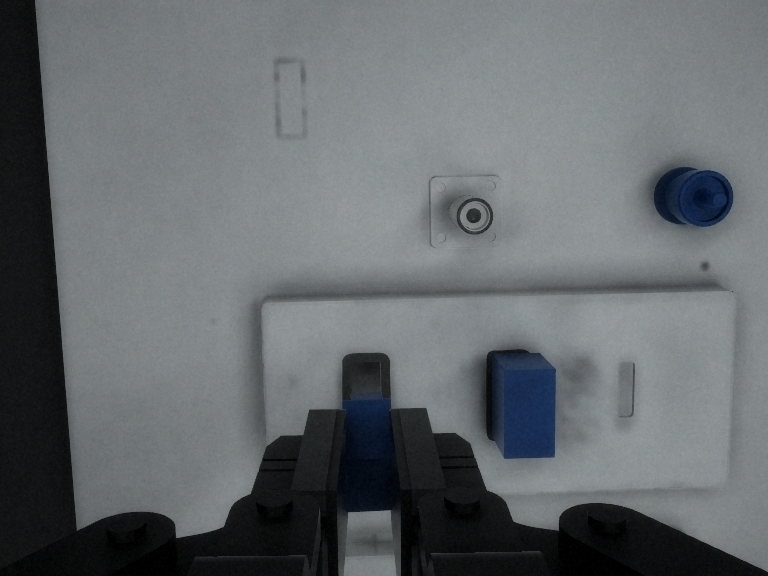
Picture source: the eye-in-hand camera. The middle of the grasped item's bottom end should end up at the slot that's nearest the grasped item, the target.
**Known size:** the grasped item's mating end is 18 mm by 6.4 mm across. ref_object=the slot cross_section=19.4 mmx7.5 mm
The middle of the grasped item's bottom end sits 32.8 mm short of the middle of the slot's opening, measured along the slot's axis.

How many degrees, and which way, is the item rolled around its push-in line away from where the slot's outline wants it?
1.6° counterclockwise.
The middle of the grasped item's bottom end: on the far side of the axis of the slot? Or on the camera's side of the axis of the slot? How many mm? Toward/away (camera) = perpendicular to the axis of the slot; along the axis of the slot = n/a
2.5 mm to the camera's side
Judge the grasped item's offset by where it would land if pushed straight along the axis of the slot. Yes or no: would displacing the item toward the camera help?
No
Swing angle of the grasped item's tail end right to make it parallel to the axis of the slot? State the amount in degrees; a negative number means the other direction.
+1.1
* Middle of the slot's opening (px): (366, 400)
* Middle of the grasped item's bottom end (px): (368, 433)
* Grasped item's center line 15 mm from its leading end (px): (368, 460)
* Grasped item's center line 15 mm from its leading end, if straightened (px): (370, 459)
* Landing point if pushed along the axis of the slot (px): (365, 390)
